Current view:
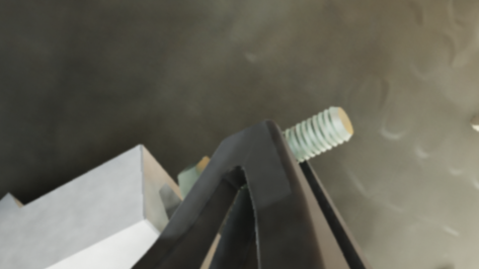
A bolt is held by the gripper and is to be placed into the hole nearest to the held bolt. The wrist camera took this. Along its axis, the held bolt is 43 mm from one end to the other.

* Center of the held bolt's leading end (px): (195, 194)
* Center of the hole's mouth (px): (176, 211)
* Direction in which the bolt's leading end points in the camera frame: [-0.79, 0.40, 0.47]
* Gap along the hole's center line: 6.6 mm
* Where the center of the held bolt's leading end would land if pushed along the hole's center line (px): (173, 205)
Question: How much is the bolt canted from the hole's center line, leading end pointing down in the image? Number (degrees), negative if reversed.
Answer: 0
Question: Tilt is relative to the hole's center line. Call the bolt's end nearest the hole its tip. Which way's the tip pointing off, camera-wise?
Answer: Away from the camera.
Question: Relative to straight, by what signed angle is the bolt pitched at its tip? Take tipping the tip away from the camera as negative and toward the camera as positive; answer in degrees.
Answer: -15°
